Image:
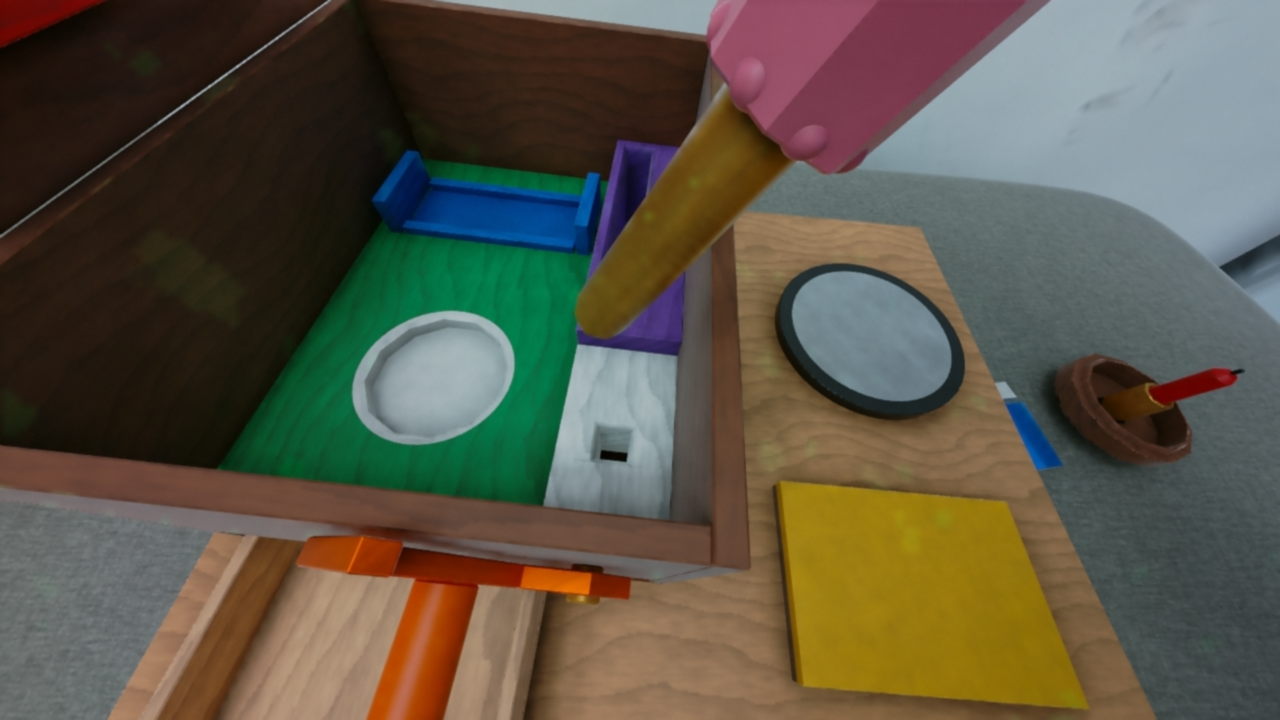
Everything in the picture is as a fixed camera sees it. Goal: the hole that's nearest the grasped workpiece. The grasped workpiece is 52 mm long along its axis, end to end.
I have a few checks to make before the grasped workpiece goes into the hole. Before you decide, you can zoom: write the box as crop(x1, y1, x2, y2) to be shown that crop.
crop(260, 30, 820, 590)
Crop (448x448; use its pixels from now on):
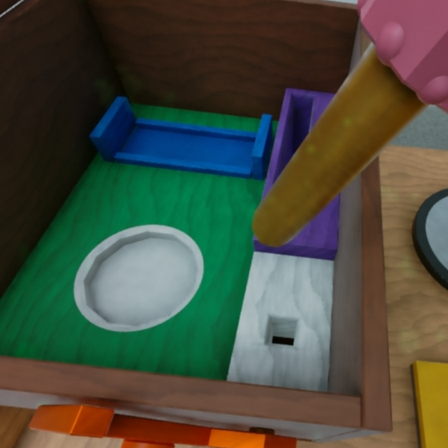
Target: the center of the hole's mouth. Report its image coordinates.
x=282, y=330
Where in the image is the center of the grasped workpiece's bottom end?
x=265, y=236
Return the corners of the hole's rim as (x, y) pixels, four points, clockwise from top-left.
x=269, y=314, x=299, y=317, x=296, y=347, x=265, y=343
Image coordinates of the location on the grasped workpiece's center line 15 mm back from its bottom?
x=317, y=174
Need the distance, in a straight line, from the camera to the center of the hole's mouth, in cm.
8.5 cm
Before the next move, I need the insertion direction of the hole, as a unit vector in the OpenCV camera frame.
[-0.07, 0.51, 0.86]
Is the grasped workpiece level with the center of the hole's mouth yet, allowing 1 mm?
No
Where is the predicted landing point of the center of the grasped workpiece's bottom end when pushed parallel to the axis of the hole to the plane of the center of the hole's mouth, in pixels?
x=270, y=331
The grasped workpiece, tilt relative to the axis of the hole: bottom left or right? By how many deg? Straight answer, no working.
24.4° left
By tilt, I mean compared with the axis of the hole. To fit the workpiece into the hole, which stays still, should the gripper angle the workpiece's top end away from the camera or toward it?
Angle the top end 6.6 degrees away from the camera.
